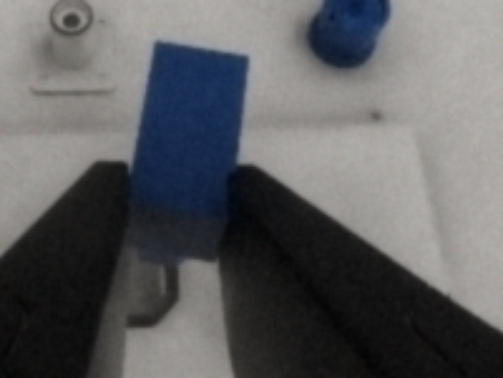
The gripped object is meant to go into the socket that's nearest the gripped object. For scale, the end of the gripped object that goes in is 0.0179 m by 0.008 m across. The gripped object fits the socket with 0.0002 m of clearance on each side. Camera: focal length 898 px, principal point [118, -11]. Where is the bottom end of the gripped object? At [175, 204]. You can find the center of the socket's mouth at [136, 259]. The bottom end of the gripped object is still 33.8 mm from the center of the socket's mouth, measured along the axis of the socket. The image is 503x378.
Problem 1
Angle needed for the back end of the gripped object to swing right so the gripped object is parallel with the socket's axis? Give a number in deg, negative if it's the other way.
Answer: +1

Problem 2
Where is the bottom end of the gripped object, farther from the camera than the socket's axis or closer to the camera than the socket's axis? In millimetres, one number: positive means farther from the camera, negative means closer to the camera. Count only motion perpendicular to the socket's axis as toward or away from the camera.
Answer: -0.3

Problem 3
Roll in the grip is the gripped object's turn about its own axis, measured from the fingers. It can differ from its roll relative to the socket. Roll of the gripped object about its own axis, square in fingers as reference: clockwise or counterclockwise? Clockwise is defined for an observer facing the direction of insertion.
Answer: Clockwise

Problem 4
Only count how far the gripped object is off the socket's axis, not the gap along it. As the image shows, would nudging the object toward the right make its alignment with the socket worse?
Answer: Yes

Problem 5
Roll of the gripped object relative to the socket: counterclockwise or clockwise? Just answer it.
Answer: Clockwise

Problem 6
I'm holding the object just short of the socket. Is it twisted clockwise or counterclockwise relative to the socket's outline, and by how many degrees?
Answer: Clockwise, 14 degrees.
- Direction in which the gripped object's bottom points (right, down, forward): [-0.01, 0.54, 0.84]
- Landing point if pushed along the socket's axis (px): [160, 266]
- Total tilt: 1°
